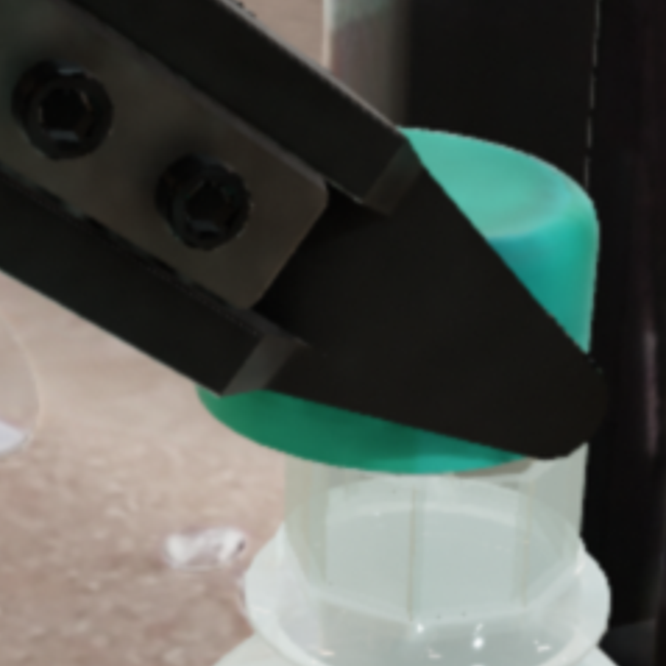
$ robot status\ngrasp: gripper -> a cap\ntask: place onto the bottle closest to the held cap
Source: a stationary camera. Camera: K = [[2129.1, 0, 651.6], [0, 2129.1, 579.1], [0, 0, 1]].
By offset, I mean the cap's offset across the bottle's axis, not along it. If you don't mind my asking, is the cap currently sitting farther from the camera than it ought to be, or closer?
closer
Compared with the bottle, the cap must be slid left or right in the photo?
Right
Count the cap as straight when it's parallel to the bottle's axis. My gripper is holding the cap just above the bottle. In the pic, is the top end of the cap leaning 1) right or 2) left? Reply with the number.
1
